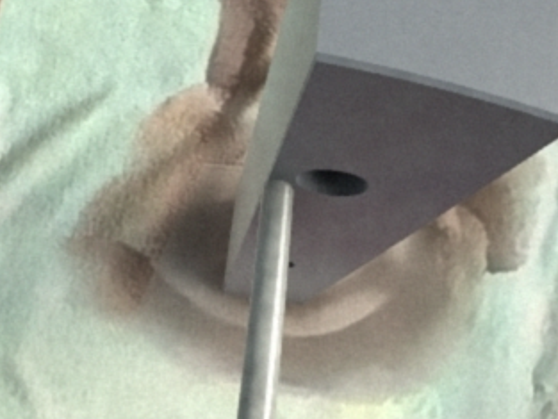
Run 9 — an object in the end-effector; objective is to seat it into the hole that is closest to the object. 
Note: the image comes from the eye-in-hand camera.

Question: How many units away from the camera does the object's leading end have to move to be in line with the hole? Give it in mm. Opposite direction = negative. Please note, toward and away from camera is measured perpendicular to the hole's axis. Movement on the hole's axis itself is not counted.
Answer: -2.3
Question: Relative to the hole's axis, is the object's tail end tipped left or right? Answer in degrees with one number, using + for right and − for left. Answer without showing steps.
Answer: +2
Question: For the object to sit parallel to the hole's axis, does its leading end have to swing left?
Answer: No
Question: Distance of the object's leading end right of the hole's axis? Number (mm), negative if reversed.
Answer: -7.8
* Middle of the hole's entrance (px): (332, 183)
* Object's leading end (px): (278, 184)
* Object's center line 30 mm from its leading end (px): (259, 388)
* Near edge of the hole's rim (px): (335, 170)
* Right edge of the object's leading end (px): (294, 185)
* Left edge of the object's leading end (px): (262, 182)
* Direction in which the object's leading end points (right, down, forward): [0.10, -0.99, 0.09]
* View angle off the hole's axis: 70 degrees
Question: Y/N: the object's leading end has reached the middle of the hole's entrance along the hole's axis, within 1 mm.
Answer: Yes
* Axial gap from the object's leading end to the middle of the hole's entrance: 0.2 mm
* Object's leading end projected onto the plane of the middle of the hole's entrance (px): (278, 182)
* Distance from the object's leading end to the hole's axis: 8.1 mm
